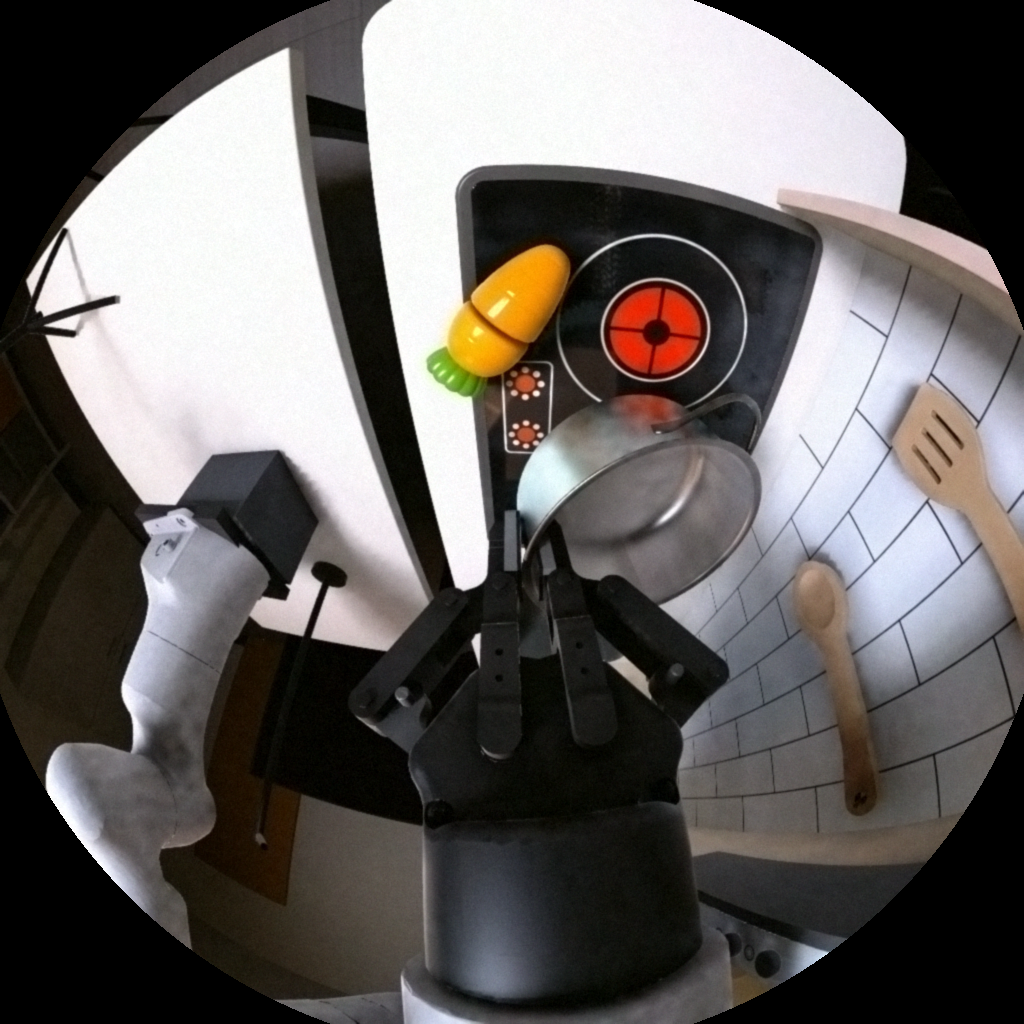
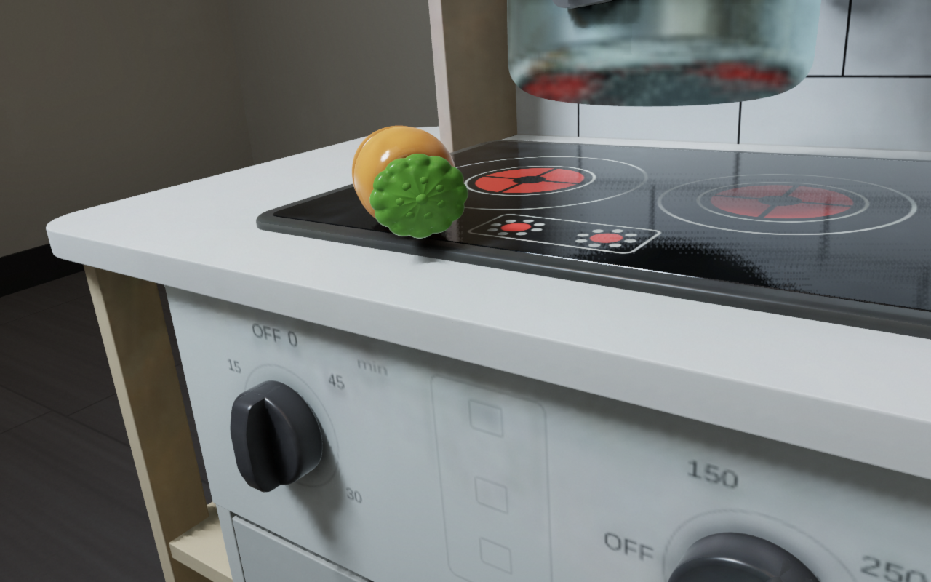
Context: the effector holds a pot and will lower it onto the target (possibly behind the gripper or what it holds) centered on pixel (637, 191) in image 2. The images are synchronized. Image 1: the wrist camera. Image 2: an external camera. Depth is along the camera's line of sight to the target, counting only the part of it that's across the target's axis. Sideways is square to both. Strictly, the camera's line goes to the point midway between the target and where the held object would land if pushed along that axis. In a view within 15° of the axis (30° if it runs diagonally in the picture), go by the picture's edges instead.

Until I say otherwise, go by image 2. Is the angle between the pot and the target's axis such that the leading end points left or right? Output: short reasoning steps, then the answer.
Leading end at [652, 93]
30 mm back along its center line: [656, 10]
If it were straight, that would be at [653, 8]
The difference has a component of 3.3 px right
At about 2.81 px/mm, that's 3.3 / 2.81 = 1.2 mm
Its rear end leans asin(1.2 / 30) = 2° that way, so its leading end points left
So: Left
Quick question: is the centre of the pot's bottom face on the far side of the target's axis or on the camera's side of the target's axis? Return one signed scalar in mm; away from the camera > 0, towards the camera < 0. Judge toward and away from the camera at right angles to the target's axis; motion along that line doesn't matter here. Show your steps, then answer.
Image 2: leading end at [652, 93], target at [637, 191]
Image 1: leading end at [613, 478], target at [632, 416]
Let g be the gap along the axis, d the offset away from image 2's camera, and s the offset to the right in image 2
s ≈ 5.6 mm
In image 2 it looks 36.5 mm out along the axis: 0.97 g + 0.24 d = 36.5
In image 1 it looks -19.6 mm across the axis (right is positive): 1.0 d - 0.03 s = -19.6
Solving: g = 42.4 mm, d = -19.4 mm
So: -19.4
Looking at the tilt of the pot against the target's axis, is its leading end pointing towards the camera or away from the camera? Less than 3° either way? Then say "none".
Towards
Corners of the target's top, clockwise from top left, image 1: [469, 181], [818, 239], [696, 549], [496, 543]
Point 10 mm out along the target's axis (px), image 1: [635, 426]
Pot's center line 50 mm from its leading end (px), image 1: [651, 548]
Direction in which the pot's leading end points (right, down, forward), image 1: [-0.17, -0.69, 0.70]
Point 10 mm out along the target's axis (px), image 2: [637, 167]
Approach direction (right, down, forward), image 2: [0.07, 0.93, 0.35]
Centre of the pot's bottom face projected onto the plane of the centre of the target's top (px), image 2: [651, 202]
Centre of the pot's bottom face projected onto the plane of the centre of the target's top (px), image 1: [604, 432]
